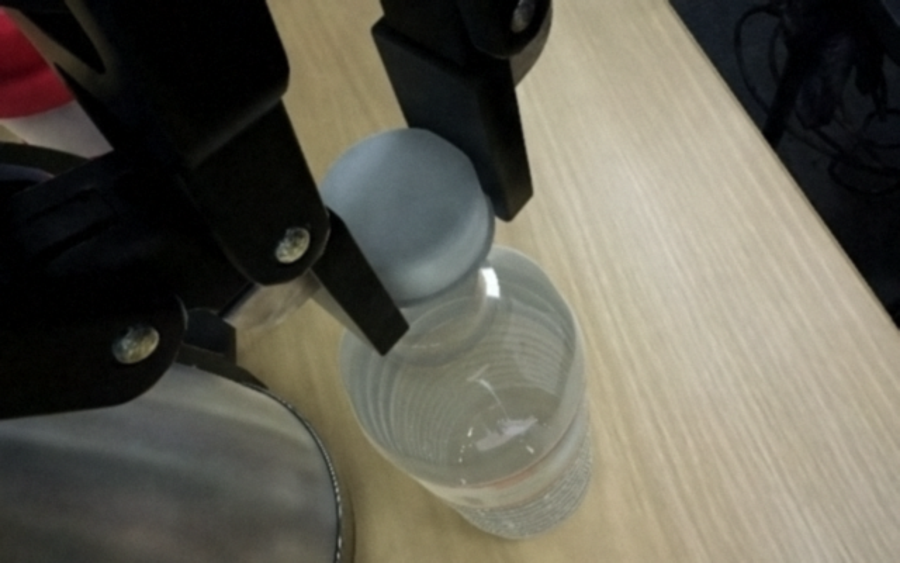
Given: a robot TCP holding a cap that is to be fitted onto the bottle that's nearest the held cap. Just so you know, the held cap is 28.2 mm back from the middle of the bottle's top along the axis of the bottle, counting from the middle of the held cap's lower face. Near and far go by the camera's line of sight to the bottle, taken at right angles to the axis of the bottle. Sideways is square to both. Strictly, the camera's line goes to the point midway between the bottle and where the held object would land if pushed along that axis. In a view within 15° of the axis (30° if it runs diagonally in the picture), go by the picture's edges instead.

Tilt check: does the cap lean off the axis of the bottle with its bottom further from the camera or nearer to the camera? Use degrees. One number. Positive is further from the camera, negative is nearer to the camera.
-1
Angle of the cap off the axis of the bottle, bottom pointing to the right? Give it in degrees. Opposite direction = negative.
0
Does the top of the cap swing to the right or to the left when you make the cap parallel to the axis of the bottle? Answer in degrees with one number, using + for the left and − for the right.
0
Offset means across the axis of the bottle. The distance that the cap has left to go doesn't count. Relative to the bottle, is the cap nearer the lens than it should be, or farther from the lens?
Nearer
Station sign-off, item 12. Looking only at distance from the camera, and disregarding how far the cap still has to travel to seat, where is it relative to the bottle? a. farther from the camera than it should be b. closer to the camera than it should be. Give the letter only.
b
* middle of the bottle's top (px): (425, 291)
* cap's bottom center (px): (411, 231)
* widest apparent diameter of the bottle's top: 120 px
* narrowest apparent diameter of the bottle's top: 105 px
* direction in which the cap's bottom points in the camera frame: [0.20, 0.44, 0.88]
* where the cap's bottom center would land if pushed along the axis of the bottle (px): (444, 298)
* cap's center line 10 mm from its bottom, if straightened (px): (396, 201)
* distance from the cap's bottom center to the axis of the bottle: 5 mm
